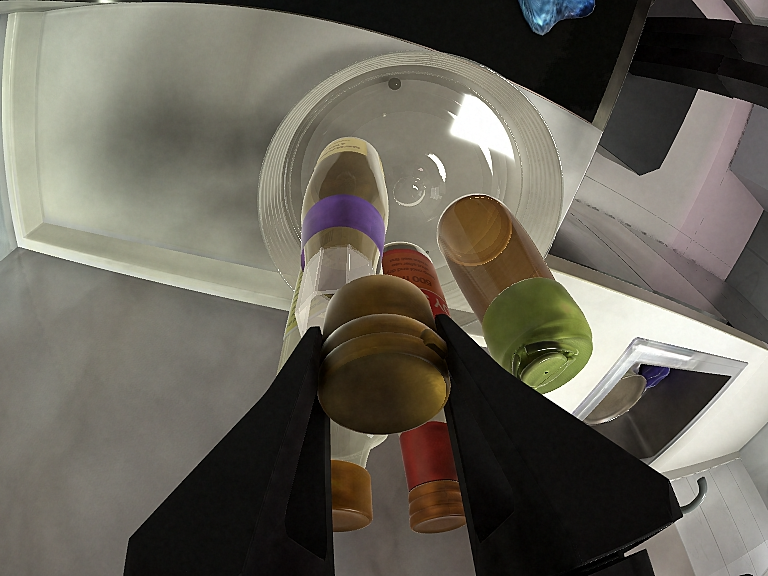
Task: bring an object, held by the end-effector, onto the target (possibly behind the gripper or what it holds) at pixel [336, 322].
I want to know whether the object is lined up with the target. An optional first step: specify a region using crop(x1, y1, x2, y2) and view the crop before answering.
crop(230, 230, 500, 500)
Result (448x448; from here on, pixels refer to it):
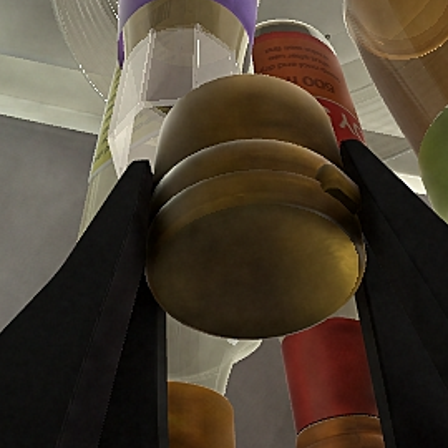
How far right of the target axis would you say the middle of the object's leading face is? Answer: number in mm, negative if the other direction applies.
13.6
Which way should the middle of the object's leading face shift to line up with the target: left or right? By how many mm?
left, 13.6 mm
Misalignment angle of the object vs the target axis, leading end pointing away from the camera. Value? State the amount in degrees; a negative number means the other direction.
3
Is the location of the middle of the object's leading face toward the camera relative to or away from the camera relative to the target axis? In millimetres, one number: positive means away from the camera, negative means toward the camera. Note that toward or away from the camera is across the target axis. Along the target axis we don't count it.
-4.3
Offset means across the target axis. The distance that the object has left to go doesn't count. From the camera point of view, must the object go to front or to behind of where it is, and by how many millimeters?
To behind, 4.3 mm
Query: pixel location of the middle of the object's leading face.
(246, 148)
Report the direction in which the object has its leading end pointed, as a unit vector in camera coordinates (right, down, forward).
[-0.06, -0.53, 0.85]
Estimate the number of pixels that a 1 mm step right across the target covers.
5.0
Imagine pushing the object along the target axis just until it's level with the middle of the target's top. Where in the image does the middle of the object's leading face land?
(245, 136)
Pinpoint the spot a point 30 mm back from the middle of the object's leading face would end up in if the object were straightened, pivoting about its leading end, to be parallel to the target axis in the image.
(256, 270)
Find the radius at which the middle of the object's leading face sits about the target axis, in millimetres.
14.3 mm
